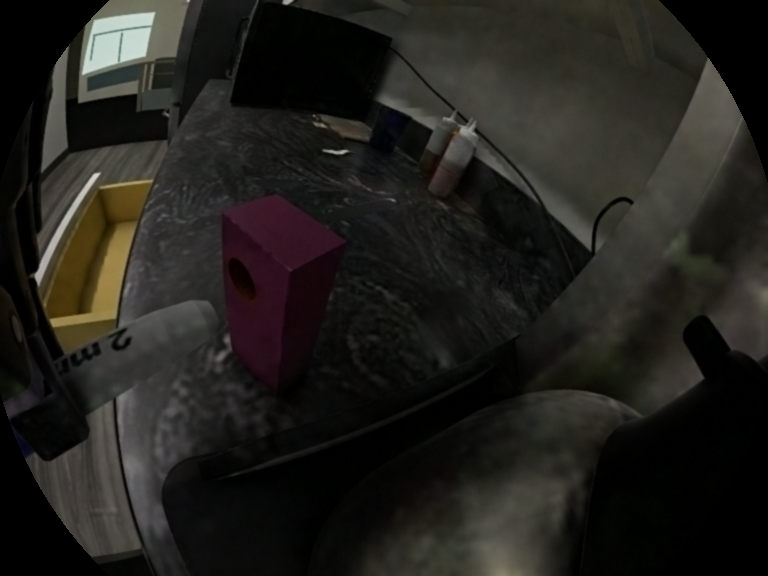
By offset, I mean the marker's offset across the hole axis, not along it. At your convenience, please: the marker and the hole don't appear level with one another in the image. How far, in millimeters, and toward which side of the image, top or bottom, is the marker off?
Toward the bottom, 6.0 mm

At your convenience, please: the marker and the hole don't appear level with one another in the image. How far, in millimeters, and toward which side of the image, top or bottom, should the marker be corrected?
Toward the top, 6.0 mm

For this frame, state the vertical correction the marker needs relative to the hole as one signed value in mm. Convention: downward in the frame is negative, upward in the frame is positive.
+6.0 mm

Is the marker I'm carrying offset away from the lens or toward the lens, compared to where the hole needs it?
It's offset toward the lens.

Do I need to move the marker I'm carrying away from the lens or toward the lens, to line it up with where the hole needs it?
I need to move it away from the lens.

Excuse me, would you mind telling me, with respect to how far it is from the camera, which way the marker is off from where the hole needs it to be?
Too near the camera

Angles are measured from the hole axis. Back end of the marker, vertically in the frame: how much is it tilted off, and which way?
4.9°, up

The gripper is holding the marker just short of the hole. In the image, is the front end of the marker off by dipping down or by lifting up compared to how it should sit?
down

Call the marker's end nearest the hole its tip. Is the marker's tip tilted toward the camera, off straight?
No.
